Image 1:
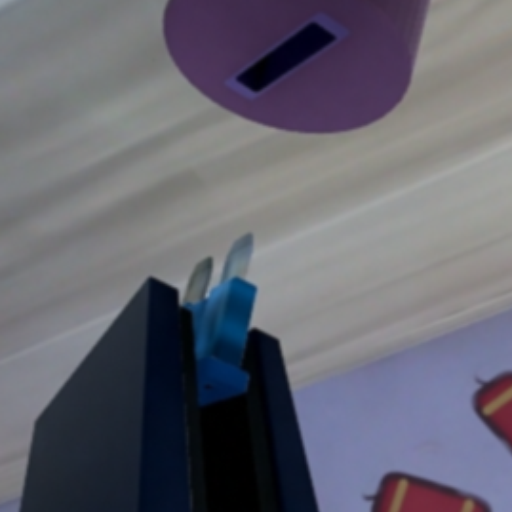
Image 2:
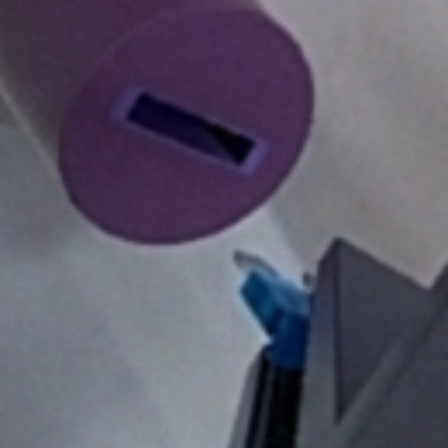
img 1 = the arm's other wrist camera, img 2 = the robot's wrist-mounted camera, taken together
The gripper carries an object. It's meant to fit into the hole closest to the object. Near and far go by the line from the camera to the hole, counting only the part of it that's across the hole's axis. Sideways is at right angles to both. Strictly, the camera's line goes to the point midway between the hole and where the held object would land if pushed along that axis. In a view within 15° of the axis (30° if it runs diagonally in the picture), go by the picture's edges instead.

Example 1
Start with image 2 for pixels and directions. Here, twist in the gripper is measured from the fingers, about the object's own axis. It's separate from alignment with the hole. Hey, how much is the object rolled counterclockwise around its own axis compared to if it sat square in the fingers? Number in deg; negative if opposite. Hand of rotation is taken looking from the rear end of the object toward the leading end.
2

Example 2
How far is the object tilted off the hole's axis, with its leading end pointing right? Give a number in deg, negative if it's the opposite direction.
0

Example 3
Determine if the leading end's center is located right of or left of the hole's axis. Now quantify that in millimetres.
Left, 1.9 mm

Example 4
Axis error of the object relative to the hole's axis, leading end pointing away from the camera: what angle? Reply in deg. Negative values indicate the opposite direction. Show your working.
If it were straight, the object would be seen about 44° from end-on
It's seen about 41° from end-on
Its rear end leans 44 - 41 = 3° towards the camera, so its leading end points away from the camera
So: 3

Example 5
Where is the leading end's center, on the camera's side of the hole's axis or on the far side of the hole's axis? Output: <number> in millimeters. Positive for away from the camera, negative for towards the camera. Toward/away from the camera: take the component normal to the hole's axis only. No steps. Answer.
-1.6

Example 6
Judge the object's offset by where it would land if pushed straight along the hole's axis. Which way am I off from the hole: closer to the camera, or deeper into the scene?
Closer to the camera.
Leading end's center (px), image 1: (223, 250)
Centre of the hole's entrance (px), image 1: (282, 59)
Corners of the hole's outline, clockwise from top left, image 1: (233, 78), (313, 20), (338, 38), (256, 93)
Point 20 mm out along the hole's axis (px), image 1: (242, 187)
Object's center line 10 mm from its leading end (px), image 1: (202, 326)
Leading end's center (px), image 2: (281, 267)
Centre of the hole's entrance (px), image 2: (191, 131)
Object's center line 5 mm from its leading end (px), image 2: (301, 291)
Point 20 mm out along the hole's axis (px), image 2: (262, 217)
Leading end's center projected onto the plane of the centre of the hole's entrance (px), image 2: (172, 132)
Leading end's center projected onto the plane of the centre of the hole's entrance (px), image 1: (286, 48)
